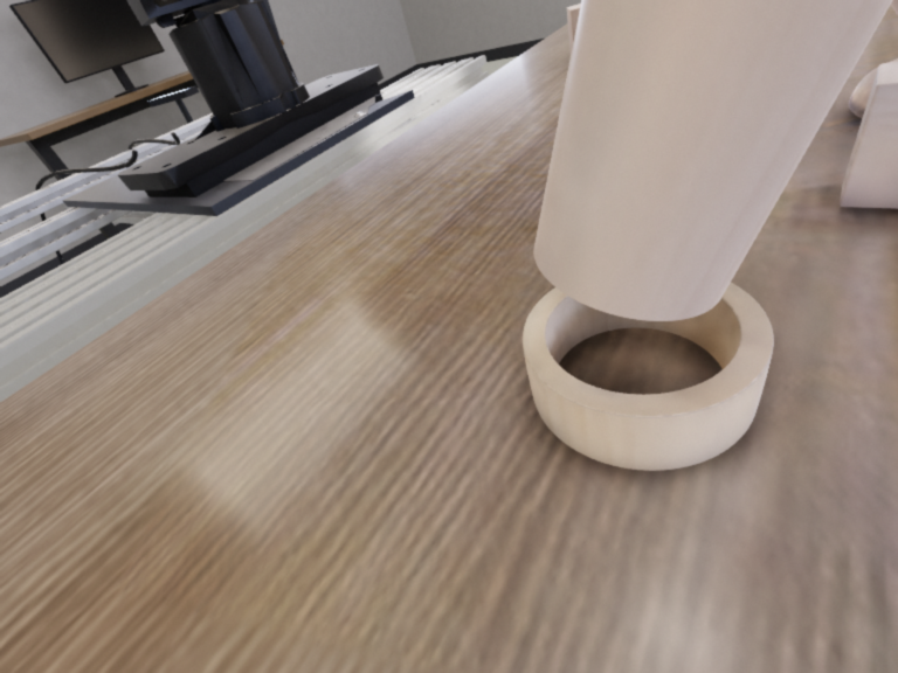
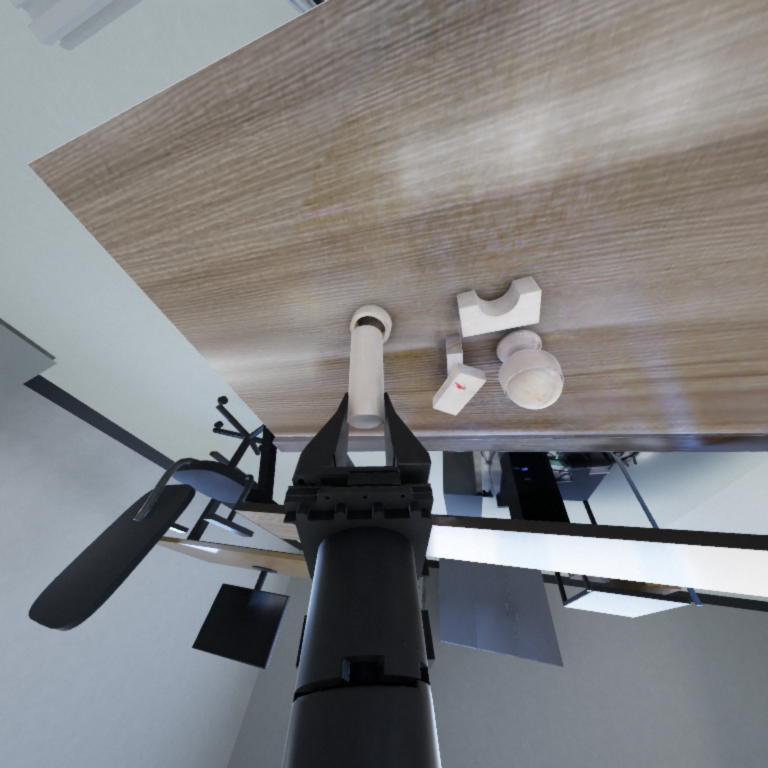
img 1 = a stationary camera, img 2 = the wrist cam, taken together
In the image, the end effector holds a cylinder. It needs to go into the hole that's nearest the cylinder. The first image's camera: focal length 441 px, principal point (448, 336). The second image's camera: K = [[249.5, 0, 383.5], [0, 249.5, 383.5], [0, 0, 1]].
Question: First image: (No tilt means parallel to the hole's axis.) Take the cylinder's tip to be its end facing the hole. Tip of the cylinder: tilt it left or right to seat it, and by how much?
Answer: Right by 17°

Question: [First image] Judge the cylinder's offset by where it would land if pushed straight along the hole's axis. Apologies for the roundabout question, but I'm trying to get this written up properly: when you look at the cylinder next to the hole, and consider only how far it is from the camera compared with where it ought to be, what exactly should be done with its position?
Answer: Move it closer to the camera

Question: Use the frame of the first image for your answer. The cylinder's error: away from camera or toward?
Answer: Away from the camera.

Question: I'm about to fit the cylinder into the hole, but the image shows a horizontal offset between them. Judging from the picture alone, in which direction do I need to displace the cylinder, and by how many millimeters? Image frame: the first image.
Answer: Right, 1.7 mm.

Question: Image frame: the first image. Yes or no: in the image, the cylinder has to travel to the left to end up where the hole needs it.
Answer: No

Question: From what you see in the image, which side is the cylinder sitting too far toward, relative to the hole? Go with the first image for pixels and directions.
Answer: The left
